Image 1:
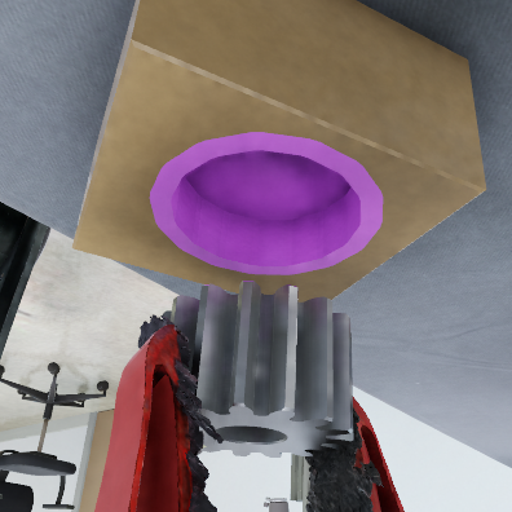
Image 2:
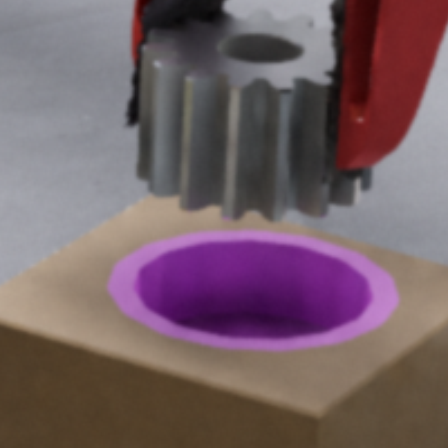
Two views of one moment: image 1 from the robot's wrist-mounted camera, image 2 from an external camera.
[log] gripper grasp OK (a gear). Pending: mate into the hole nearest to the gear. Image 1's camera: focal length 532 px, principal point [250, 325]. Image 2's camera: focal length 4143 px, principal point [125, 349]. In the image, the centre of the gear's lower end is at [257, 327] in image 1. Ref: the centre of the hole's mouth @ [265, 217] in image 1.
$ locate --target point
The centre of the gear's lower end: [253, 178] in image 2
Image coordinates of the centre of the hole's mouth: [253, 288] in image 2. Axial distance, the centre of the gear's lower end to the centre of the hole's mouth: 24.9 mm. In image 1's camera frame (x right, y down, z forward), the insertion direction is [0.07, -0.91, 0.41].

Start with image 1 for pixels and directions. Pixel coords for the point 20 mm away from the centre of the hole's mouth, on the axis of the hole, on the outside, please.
[260, 293]
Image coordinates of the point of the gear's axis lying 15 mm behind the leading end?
[253, 390]
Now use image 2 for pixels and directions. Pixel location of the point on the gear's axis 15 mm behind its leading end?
[258, 100]
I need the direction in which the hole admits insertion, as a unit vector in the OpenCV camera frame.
[-0.03, 0.90, 0.43]
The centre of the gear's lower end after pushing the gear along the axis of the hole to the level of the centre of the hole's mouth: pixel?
[247, 304]
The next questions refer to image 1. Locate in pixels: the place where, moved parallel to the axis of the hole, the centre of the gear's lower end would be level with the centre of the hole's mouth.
[263, 234]
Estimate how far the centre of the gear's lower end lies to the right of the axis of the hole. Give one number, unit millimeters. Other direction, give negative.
-0.3
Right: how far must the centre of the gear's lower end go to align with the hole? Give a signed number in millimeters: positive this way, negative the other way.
0.3
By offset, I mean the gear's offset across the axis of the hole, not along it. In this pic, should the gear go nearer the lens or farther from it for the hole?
Nearer
